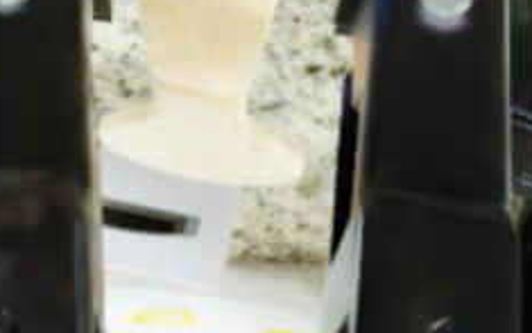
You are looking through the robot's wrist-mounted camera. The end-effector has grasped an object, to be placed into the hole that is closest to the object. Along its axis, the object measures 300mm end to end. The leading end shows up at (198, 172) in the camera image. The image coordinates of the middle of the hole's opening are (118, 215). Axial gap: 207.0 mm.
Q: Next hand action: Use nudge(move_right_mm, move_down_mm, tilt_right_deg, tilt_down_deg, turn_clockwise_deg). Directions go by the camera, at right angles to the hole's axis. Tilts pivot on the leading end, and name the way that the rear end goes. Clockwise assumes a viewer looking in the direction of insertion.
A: nudge(1.0, -0.4, 10, 3, 0)
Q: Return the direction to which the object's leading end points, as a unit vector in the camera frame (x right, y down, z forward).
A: [-0.09, 0.31, 0.95]
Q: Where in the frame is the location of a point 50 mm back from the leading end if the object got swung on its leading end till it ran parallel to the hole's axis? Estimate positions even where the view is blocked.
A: (231, 155)
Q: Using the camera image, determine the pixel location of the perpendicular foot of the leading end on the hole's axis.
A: (201, 171)
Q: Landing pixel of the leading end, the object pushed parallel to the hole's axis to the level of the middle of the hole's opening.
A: (116, 216)
